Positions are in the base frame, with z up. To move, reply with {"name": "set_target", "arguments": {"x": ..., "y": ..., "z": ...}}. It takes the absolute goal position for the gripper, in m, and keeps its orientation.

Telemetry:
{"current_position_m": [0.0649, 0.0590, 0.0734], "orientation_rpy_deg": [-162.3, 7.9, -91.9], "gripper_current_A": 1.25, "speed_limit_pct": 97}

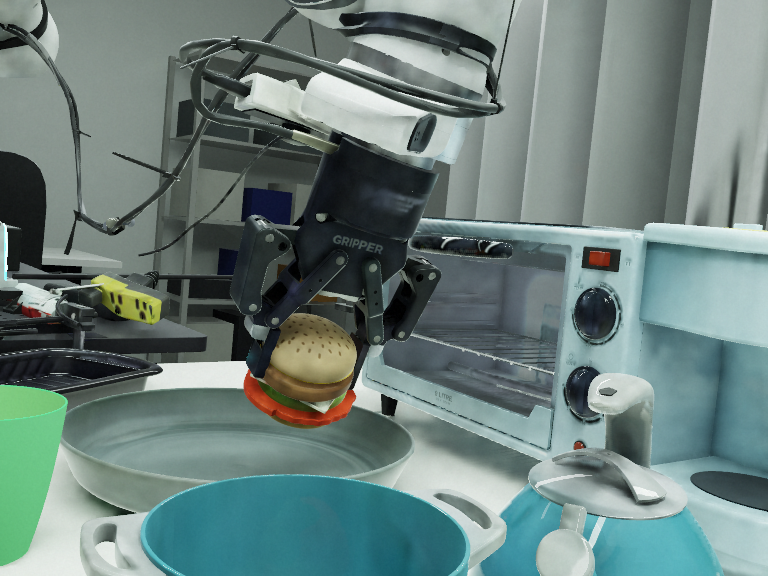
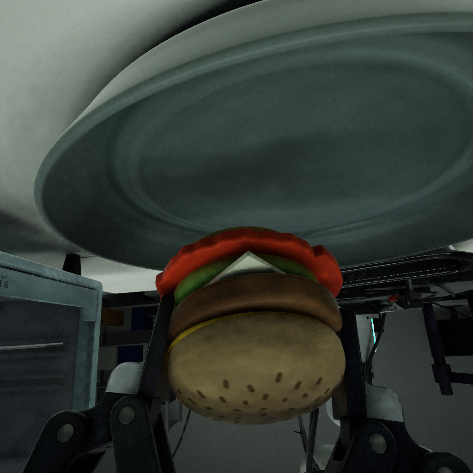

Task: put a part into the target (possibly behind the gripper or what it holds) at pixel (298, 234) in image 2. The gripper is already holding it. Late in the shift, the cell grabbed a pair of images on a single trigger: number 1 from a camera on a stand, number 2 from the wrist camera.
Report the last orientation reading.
[-162.3, 7.9, -91.9]
